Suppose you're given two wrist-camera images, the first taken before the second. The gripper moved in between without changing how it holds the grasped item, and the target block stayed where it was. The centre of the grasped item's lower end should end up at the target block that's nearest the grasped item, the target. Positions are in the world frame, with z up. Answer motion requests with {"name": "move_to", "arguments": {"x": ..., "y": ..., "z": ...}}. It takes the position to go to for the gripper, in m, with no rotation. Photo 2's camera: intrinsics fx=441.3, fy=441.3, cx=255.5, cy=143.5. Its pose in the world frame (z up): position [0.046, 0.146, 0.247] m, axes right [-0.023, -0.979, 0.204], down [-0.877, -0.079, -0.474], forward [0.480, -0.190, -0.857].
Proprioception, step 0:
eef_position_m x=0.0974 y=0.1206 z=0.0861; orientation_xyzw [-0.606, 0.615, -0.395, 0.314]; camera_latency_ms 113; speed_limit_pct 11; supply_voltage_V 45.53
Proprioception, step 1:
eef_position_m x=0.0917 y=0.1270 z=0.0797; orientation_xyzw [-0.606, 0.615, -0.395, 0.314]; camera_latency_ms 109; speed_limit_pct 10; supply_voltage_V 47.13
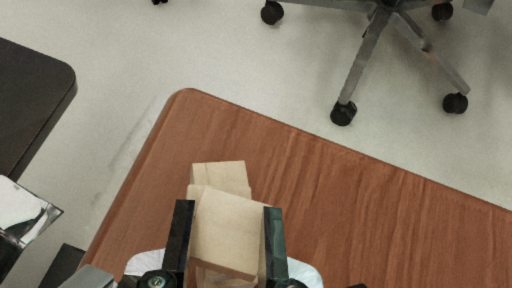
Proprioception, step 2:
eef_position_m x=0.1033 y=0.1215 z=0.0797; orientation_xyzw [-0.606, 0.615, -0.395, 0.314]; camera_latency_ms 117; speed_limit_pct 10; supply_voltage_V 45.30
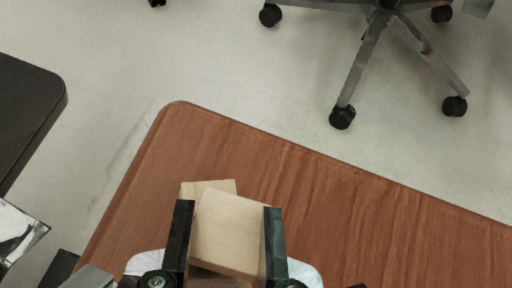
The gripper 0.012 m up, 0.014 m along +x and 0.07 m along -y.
{"name": "move_to", "arguments": {"x": 0.1173, "y": 0.0515, "z": 0.0917}}
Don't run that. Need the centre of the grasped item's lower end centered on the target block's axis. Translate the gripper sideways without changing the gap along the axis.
{"name": "move_to", "arguments": {"x": 0.1031, "y": 0.1296, "z": 0.0797}}
